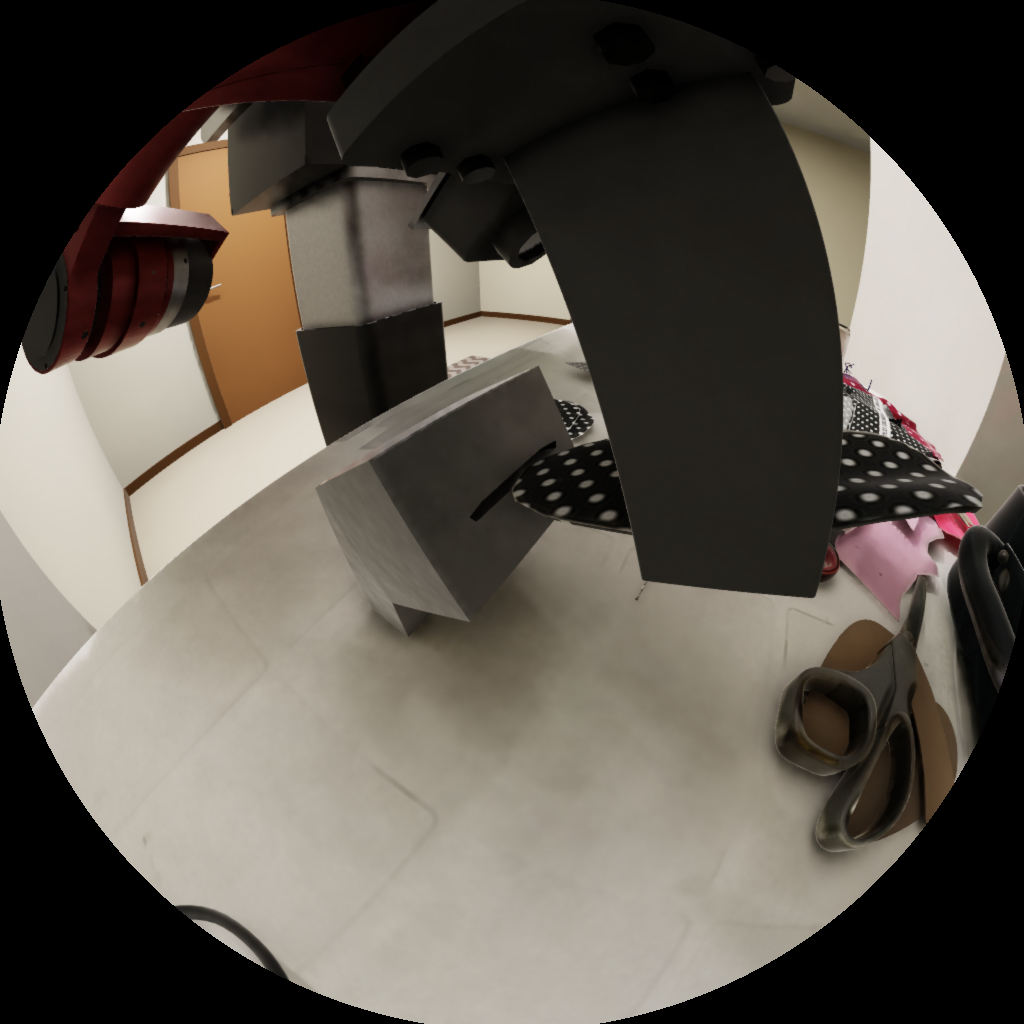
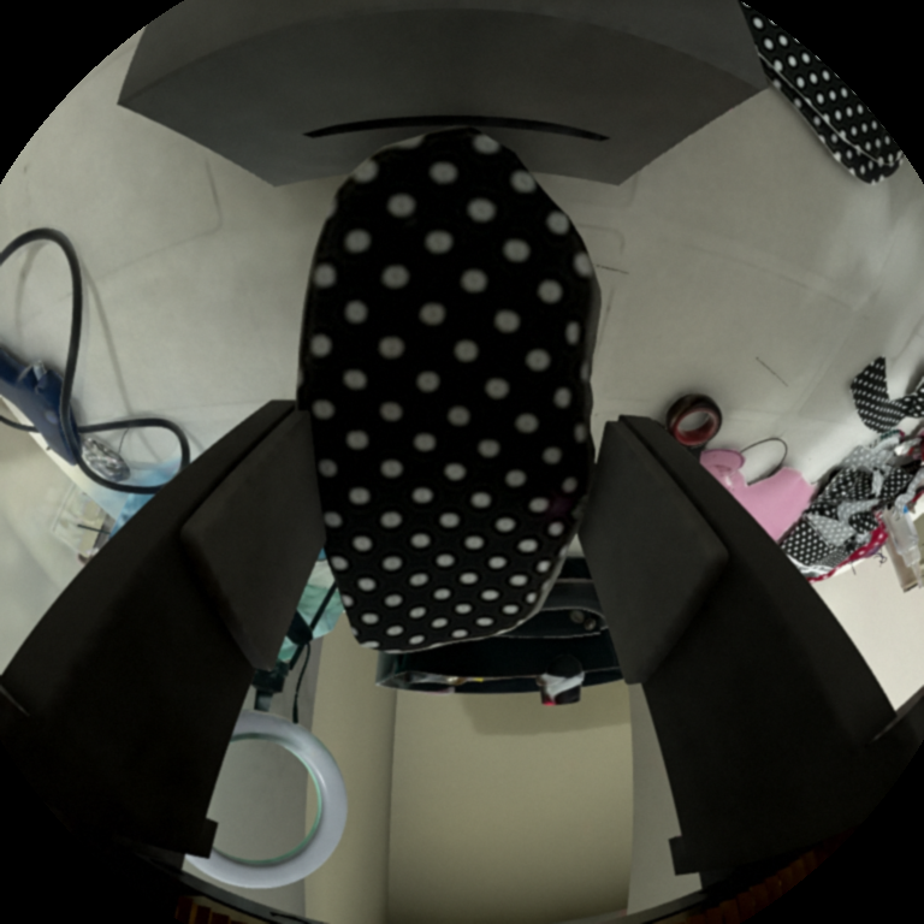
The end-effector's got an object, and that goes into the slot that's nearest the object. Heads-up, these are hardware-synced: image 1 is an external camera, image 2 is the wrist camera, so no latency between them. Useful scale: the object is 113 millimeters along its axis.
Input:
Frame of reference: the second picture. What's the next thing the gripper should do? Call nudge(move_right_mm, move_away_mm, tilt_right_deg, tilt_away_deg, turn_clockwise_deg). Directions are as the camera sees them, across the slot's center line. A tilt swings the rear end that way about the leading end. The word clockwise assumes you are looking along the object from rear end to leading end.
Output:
nudge(0.1, 0.0, 0, -7, 0)

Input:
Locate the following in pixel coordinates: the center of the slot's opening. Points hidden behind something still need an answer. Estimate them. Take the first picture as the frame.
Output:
[520, 474]

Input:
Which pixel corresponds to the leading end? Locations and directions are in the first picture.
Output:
[523, 473]

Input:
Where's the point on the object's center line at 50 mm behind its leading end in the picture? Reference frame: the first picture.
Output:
[701, 467]

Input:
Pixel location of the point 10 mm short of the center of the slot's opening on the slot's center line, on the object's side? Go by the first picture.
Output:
[547, 468]

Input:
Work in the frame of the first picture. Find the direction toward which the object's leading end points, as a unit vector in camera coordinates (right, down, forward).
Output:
[-0.77, -0.02, 0.63]

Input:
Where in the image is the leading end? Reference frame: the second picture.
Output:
[455, 127]

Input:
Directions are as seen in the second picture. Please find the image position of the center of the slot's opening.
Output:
[456, 120]

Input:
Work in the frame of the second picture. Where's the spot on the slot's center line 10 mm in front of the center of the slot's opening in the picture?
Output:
[455, 175]

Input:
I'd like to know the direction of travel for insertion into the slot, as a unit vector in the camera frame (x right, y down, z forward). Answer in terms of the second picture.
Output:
[0.02, -0.93, -0.37]

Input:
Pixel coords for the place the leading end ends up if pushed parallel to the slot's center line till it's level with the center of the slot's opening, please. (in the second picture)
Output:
[455, 120]

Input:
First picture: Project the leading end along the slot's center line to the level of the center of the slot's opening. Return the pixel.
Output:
[519, 474]
